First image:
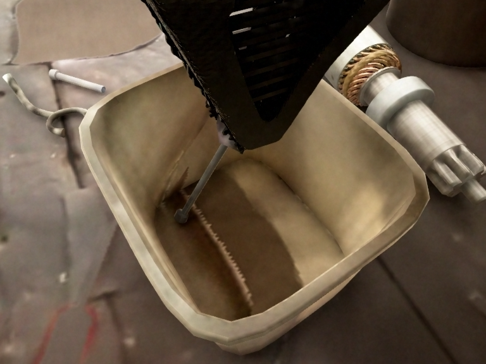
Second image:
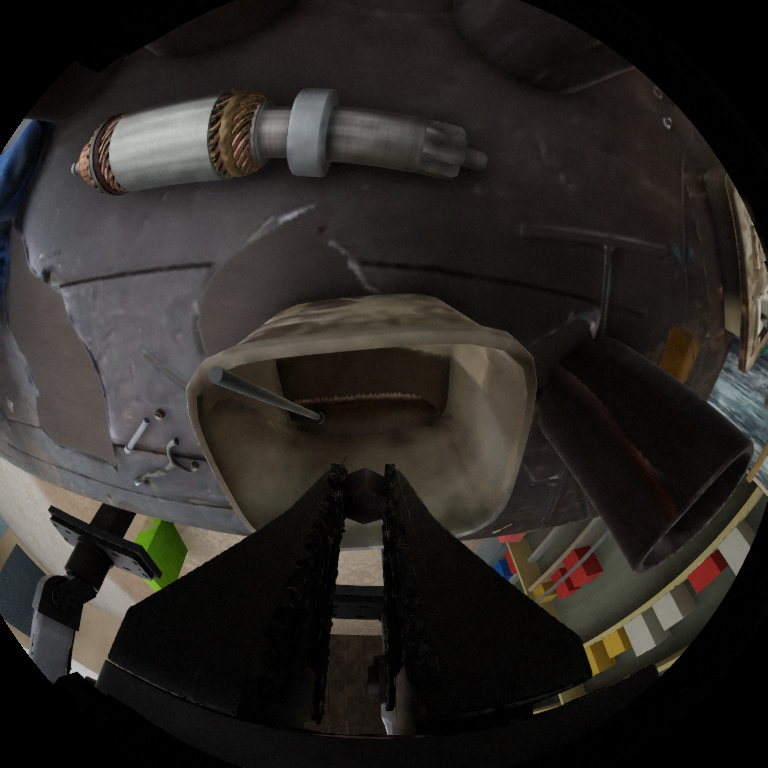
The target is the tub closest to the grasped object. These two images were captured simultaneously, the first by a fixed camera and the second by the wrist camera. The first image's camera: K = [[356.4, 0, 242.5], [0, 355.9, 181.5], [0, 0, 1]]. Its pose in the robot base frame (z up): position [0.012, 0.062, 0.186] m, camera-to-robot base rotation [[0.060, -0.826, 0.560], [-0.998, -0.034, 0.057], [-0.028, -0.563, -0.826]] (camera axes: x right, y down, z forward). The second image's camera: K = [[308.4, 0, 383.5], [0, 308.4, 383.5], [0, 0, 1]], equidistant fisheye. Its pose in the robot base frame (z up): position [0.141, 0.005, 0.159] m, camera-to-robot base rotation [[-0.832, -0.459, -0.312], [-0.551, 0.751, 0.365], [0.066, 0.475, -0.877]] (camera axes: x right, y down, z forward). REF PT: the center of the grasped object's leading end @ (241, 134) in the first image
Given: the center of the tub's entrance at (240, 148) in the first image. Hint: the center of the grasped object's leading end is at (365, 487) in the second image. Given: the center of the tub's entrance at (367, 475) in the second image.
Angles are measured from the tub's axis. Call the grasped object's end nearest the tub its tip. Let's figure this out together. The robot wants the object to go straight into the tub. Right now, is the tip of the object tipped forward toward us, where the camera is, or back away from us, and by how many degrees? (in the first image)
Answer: Forward toward us, 4.1 degrees.

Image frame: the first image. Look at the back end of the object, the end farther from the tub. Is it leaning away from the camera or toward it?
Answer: Away

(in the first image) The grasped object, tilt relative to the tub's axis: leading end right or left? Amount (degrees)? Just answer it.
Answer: 0.6° right

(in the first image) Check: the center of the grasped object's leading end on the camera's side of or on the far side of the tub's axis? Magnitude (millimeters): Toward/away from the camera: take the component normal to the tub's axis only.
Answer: 1 mm to the far side

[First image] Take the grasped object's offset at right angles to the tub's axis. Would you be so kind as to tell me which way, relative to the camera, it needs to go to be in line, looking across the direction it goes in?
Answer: Toward the camera

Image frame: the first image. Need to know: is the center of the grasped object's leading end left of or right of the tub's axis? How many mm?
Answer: 1 mm right
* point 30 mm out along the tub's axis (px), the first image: (237, 86)
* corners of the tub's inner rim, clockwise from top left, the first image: (73, 114), (259, 35), (443, 189), (206, 357)
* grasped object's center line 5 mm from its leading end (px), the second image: (364, 498)
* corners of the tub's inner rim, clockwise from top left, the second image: (179, 369), (537, 338), (492, 528), (263, 546)
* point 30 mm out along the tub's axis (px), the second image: (370, 547)
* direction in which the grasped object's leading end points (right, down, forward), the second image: [0.00, -0.46, 0.89]
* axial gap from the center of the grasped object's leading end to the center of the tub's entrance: 7 mm
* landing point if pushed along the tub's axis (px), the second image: (364, 473)
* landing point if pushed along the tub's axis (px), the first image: (241, 145)

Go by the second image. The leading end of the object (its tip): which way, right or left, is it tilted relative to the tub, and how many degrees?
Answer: Right, 3.9°

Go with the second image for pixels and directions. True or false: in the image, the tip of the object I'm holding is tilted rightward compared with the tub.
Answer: True
